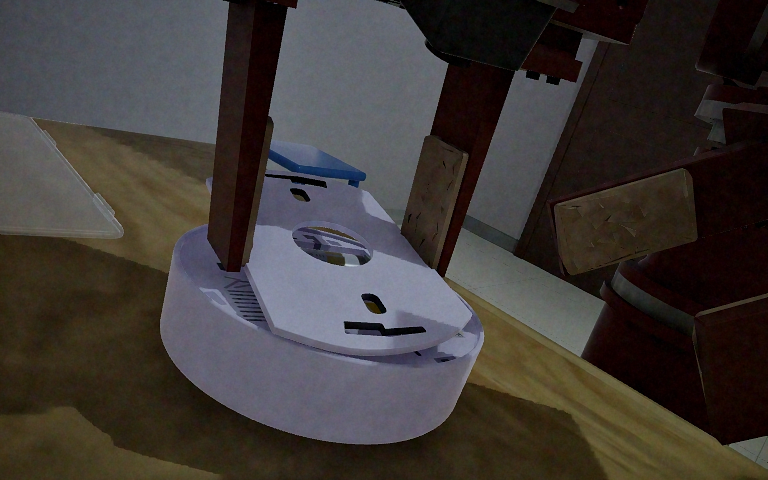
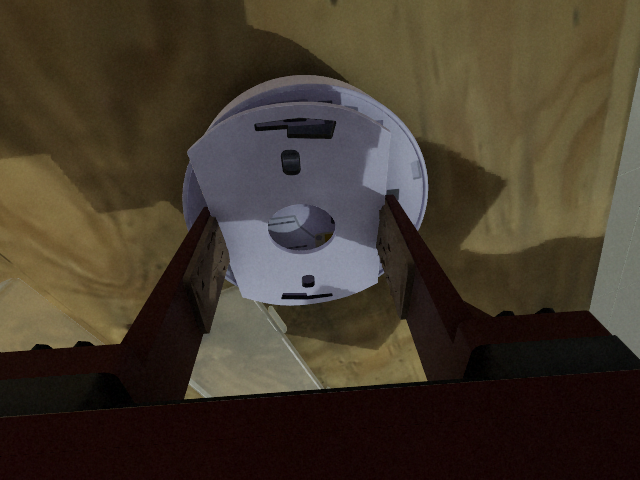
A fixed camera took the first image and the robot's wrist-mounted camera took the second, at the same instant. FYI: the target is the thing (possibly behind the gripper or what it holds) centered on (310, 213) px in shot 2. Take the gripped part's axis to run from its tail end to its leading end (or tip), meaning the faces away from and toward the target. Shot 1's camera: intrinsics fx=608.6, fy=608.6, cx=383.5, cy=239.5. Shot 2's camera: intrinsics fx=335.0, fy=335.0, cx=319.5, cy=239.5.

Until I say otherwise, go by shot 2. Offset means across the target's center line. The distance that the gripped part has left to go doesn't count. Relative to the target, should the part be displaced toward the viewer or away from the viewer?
Away from the viewer

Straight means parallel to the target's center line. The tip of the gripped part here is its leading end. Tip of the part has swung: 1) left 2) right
2

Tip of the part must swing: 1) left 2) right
1

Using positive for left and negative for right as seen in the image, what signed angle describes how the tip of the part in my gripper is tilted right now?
-5°

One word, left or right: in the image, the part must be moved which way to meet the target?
right

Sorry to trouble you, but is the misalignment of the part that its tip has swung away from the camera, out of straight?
No
